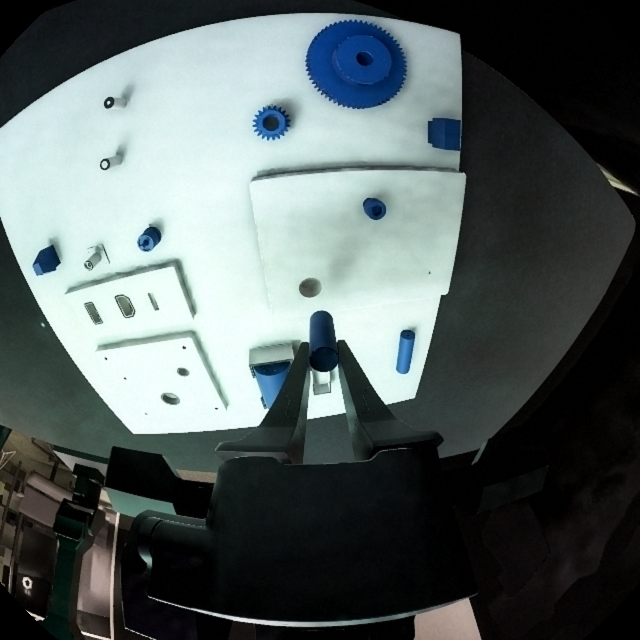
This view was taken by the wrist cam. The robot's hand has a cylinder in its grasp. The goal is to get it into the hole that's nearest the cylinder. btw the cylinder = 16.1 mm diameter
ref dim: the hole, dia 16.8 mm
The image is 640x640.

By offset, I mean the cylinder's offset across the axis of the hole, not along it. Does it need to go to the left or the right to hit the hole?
left

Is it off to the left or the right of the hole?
right

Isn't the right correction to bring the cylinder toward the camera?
Yes

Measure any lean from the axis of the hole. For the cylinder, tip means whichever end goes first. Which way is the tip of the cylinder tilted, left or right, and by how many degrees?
Right, 5 degrees

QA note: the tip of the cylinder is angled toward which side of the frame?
Right

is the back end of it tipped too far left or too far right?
left

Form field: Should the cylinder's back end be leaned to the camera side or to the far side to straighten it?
The back end should be leaned 14° to the far side.
